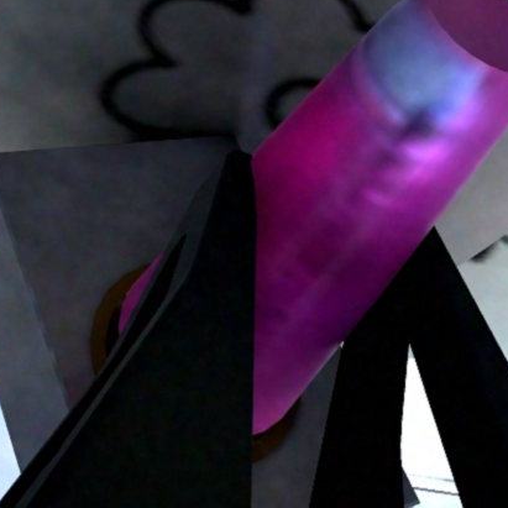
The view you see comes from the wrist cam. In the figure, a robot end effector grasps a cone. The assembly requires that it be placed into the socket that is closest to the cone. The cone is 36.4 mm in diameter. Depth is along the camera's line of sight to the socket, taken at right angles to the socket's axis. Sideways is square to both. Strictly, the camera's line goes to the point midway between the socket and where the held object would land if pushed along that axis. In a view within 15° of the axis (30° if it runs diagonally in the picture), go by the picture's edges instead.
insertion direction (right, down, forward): [-0.40, 0.61, 0.68]
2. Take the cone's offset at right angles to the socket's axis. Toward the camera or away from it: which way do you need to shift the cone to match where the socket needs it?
Away
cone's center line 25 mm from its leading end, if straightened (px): [272, 272]
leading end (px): [212, 343]
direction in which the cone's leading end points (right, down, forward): [-0.40, 0.61, 0.69]
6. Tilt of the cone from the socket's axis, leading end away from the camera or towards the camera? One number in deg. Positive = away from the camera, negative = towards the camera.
+0.4
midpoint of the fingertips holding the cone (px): [313, 201]
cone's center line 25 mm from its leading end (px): [271, 273]
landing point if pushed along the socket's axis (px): [192, 367]
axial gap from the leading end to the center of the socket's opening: 10 mm
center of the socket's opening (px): [199, 357]
